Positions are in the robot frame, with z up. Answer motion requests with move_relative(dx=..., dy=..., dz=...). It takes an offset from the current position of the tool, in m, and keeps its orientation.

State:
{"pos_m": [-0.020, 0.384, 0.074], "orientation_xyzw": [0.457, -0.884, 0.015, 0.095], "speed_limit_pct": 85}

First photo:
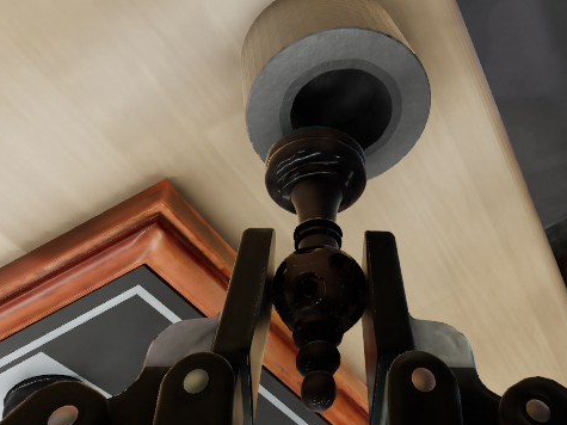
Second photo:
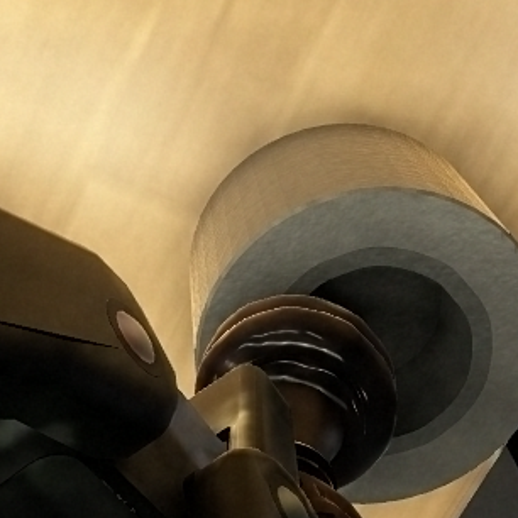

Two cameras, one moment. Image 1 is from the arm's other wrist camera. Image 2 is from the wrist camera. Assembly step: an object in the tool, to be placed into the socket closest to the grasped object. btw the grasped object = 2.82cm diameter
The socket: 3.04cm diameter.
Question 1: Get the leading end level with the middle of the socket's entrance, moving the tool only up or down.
move_relative(dx=0.000, dy=0.000, dz=-0.009)
